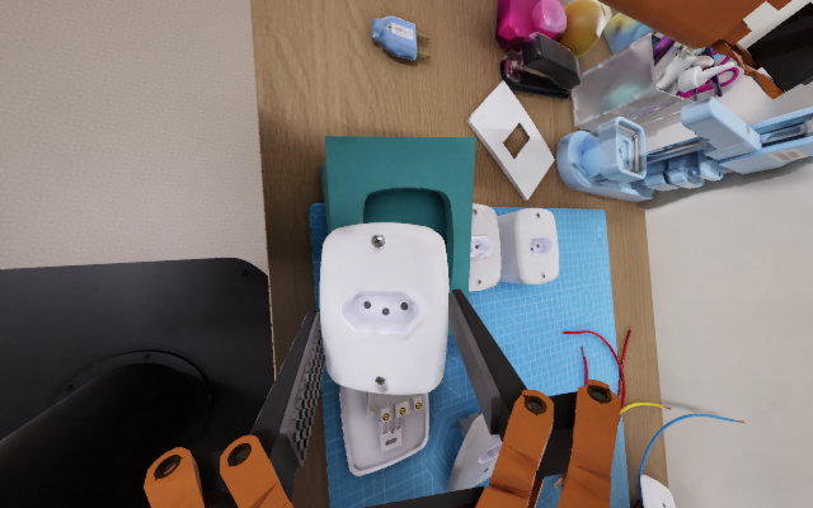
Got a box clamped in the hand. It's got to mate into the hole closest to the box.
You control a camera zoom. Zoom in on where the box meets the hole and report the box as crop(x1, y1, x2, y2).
crop(260, 80, 550, 370)
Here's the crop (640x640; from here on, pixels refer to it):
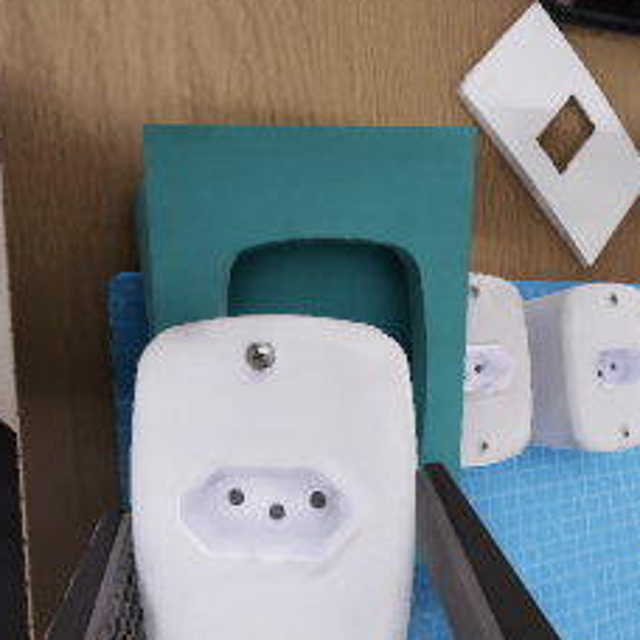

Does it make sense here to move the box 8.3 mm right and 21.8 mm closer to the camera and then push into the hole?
No. Swing the box's rear end 12° right and 10° farther from the camera, pivoting on its leading end. Then make that move, and guide it straight in.
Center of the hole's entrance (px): (323, 377)
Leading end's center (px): (309, 467)
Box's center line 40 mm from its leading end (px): (271, 503)
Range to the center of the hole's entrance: 18.7 cm
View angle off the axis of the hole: 12°
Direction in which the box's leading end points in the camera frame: [0.18, -0.07, 0.98]

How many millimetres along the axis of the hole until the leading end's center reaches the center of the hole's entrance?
Can't tell exactly when looking along the axis: about 6 to 26 mm. A side view would help.
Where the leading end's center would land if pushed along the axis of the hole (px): (307, 451)
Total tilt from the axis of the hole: 16°
